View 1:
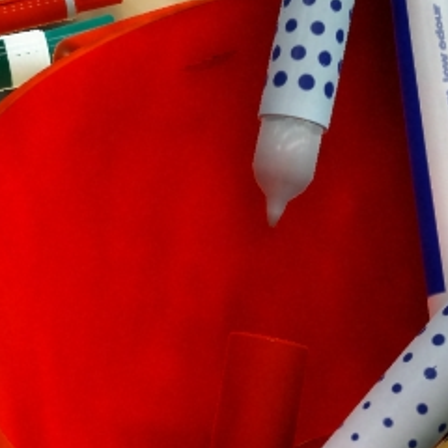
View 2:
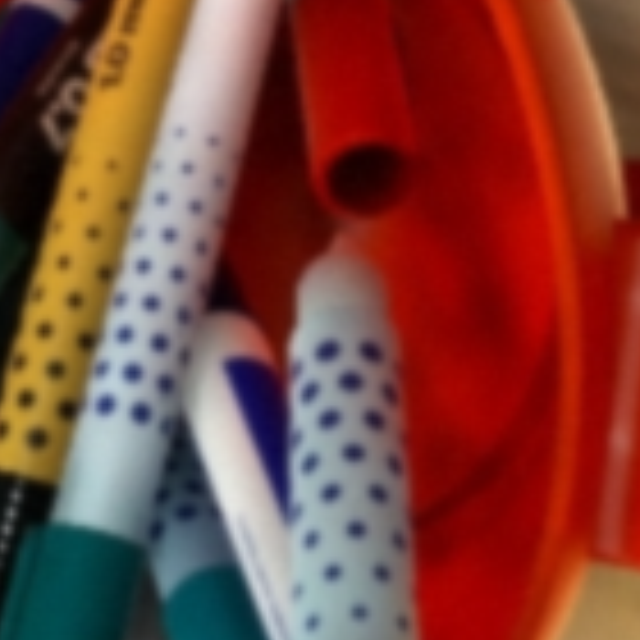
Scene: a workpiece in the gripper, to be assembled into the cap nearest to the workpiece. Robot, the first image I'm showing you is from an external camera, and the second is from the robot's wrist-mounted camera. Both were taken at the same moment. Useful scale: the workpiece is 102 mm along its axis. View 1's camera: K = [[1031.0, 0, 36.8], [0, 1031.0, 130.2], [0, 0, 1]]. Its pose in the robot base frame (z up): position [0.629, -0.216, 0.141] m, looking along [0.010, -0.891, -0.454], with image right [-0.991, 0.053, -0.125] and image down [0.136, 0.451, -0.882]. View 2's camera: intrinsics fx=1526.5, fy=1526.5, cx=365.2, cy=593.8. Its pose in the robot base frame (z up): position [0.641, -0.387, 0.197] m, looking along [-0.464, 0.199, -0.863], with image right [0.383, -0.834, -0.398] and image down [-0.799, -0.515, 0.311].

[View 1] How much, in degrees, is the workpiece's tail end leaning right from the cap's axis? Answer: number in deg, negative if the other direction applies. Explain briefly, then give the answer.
Leading end at [271, 226]
20 mm back along its center line: [299, 91]
If it were straight, that would be at [293, 93]
The difference has a component of 5.5 px right
At about 7.1 px/mm, that's 5.5 / 7.1 = 0.8 mm
Its tail end leans asin(0.8 / 20) = 2° that way, so its leading end points left
Answer: 2
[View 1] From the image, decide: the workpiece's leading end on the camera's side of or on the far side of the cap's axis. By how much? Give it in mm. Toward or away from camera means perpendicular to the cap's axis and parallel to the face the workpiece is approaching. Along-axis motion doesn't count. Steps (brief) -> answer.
View 1: leading end at [271, 226], cap at [268, 340]
View 2: leading end at [341, 235], cap at [369, 179]
Let g be the gap along the axis, d the offset away from view 1's camera, and s the offset to the right in view 1
s ≈ -2.2 mm
In view 1 it looks 15.6 mm out along the axis: 1.0 g - 0.08 d = 15.6
In view 2 it looks -3.6 mm across the axis (right is positive): 0.73 d - 0.68 s = -3.6
Solving: g = 15.0 mm, d = -7.0 mm
Answer: Camera's side, 7.0 mm
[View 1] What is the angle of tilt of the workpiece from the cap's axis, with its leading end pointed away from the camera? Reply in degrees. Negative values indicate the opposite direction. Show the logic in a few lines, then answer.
Leading end at [271, 226]
20 mm back along its center line: [299, 91]
If it were straight, that would be at [293, 93]
The difference has a component of 2.9 px towards the camera
At about 2.14 px/mm, that's 2.9 / 2.14 = 1.4 mm
Its tail end leans asin(1.4 / 20) = 4° that way, so its leading end points away from the camera
Answer: 4
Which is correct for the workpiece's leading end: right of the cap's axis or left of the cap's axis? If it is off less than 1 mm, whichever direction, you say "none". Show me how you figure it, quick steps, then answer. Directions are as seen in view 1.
Leading end at [271, 226], cap at [268, 340]
Gap along the axis ≈ 15.1 mm
Pushed straight in, it lands at [253, 332]
Its miss has a component of 16.0 px left
Scale that way ≈ 7.32 px/mm
Offset = 16.0 / 7.32 = 2.2 mm
Answer: Left
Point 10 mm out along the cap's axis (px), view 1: [279, 271]
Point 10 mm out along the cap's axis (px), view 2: [380, 243]
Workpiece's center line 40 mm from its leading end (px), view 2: [352, 565]
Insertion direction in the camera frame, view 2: [-0.11, -0.81, 0.58]
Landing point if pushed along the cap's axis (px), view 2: [326, 136]
